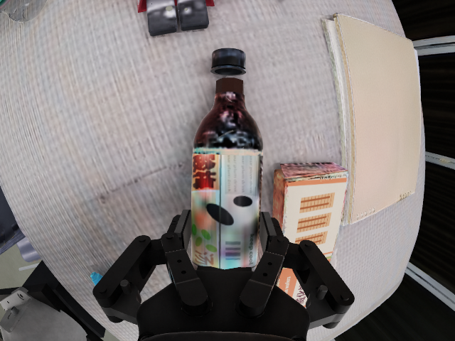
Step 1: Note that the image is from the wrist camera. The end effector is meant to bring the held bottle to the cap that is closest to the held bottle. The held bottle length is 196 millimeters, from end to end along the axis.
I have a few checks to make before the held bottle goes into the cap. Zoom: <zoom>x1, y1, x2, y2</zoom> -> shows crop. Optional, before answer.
<zoom>160, 40, 290, 170</zoom>
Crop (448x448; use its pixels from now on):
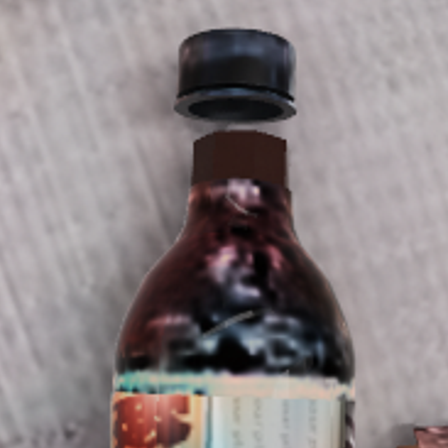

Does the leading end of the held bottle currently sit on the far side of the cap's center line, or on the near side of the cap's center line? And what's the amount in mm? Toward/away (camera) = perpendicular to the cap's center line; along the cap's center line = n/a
Hard to tell from this view: probably between 7 mm to the near side and 5 mm to the far side. I'd look again from closer, or from another side.

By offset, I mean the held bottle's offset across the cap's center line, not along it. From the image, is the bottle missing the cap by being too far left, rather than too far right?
No

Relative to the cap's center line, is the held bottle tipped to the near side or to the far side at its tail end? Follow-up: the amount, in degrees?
Near side, 8°

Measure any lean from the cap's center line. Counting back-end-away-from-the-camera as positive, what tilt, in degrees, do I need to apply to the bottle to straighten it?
8 degrees

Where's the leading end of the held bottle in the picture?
(242, 146)

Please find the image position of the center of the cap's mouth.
(235, 110)

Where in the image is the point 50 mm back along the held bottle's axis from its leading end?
(236, 337)

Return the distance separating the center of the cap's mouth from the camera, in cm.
18.7 cm

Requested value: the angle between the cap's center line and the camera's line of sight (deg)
76°

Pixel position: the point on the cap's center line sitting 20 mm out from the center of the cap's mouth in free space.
(233, 186)

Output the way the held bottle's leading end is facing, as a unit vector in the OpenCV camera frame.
[0.03, -1.00, -0.09]

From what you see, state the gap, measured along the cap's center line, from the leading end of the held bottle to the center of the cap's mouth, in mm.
9 mm

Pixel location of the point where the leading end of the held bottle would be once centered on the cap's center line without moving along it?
(234, 143)
